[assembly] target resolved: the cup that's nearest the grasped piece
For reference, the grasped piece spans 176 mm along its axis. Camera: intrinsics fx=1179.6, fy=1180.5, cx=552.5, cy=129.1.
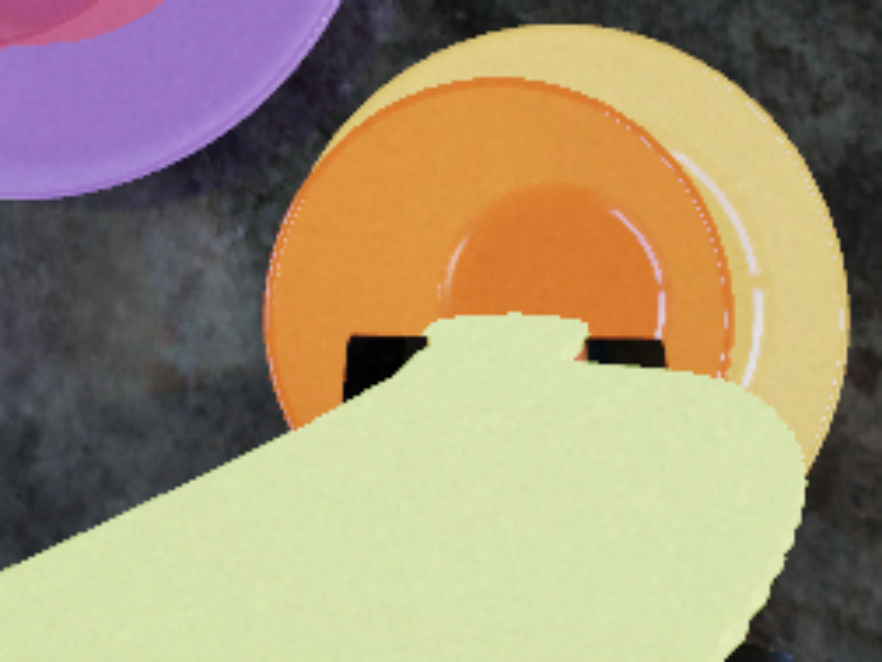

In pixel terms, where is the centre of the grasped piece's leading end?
[514, 324]
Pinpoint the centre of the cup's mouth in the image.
[493, 313]
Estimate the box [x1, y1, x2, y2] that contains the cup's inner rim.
[274, 89, 721, 547]
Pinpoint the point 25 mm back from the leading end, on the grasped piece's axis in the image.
[509, 332]
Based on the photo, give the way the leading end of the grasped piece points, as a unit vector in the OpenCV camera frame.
[-0.01, 0.13, 0.99]
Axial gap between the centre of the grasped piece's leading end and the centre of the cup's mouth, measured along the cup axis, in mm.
Unclear from nearly end-on: roughly 0 to 18 mm. A look from the side would settle it.
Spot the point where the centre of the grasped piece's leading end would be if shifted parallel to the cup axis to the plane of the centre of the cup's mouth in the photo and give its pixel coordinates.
[520, 323]
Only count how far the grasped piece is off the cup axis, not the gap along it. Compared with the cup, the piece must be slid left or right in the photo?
Left
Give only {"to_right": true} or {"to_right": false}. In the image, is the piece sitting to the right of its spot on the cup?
{"to_right": true}
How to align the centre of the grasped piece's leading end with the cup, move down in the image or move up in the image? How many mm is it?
1.6 mm up
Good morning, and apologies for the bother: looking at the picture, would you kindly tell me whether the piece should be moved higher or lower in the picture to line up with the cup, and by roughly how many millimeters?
Higher, by 1.6 mm
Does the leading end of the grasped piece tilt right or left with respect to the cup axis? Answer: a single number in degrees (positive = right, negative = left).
-7
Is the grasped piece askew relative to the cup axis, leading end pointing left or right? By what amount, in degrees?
7° left
